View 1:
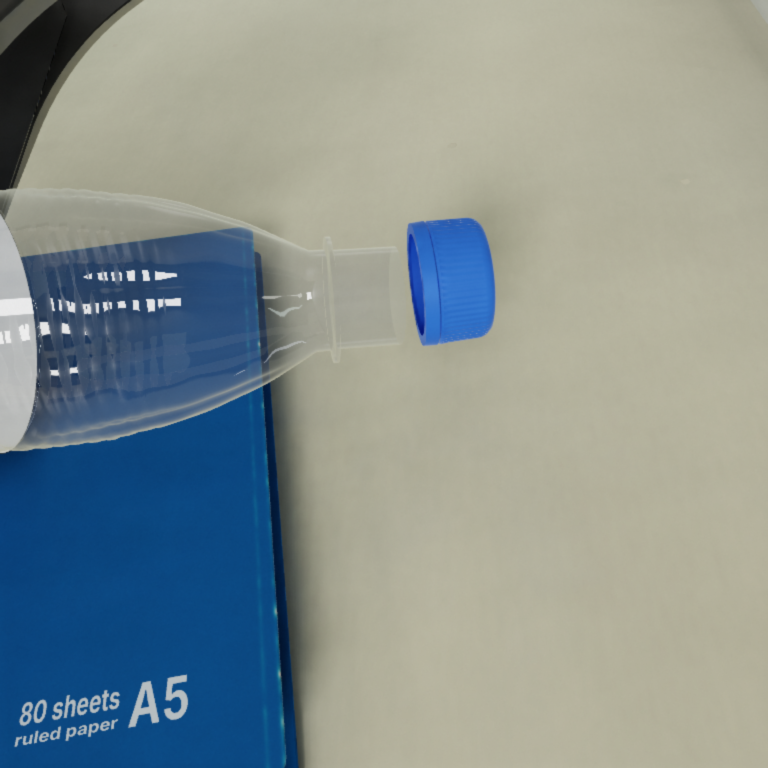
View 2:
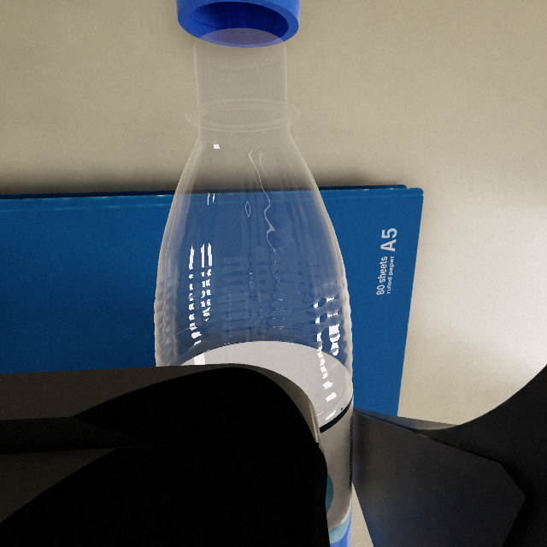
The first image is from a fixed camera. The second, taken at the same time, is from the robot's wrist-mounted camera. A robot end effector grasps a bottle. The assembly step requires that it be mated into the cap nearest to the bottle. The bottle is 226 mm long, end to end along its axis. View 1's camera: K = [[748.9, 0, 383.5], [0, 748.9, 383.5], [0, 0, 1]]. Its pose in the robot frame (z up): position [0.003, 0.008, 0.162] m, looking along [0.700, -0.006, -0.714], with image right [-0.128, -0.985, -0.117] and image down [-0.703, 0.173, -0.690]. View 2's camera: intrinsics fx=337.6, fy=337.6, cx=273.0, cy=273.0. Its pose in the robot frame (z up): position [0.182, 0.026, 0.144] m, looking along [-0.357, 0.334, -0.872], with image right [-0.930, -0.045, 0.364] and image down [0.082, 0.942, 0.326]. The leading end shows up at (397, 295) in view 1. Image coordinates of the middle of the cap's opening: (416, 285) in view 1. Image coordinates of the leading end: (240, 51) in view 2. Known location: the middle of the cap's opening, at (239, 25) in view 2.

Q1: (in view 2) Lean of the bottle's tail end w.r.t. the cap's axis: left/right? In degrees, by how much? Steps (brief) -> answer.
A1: Leading end at (240, 51)
50 mm back along its center line: (250, 234)
If it were straight, that would be at (241, 232)
The difference has a component of 8.7 px right
At about 3.24 px/mm, that's 8.7 / 3.24 = 2.7 mm
Its tail end leans asin(2.7 / 50) = 3° that way, so its leading end points left
=> Right, 3°

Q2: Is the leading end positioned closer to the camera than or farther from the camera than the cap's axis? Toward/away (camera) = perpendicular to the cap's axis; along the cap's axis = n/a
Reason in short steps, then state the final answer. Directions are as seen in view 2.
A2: View 2: leading end at (240, 51), cap at (239, 25)
View 1: leading end at (397, 295), cap at (416, 285)
Let g be the gap along the axis, d the offset away from view 2's camera, and s the offset to the right in view 2
s ≈ 0.3 mm
In view 2 it looks 5.6 mm out along the axis: 0.94 g + 0.34 d = 5.6
In view 1 it looks 2.1 mm across the axis (down is positive): 0.93 d + 0.38 s = 2.1
Solving: g = 5.2 mm, d = 2.1 mm
=> Farther

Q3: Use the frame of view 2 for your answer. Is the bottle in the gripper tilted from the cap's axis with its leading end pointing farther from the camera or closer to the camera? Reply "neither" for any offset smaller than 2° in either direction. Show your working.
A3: Leading end at (240, 51)
50 mm back along its center line: (250, 234)
If it were straight, that would be at (241, 232)
The difference has a component of 2.2 px closer to the camera
At about 0.54 px/mm, that's 2.2 / 0.54 = 4.1 mm
Its tail end leans asin(4.1 / 50) = 5° that way, so its leading end points farther from the camera
=> Farther

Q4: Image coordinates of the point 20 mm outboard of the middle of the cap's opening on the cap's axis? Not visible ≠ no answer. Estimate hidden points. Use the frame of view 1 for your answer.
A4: (338, 294)

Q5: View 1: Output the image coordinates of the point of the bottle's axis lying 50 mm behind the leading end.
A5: (198, 309)

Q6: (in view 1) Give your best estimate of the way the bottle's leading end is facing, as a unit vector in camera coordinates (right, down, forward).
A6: [0.99, -0.09, 0.14]

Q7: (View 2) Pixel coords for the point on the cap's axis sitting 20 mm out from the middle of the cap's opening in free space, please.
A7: (239, 109)

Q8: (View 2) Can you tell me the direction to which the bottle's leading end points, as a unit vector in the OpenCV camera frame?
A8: [-0.04, -0.98, -0.21]

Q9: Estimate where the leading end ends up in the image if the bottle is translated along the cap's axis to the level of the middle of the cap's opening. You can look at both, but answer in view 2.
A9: (240, 29)

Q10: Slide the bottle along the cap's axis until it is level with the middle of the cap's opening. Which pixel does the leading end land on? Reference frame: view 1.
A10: (416, 293)
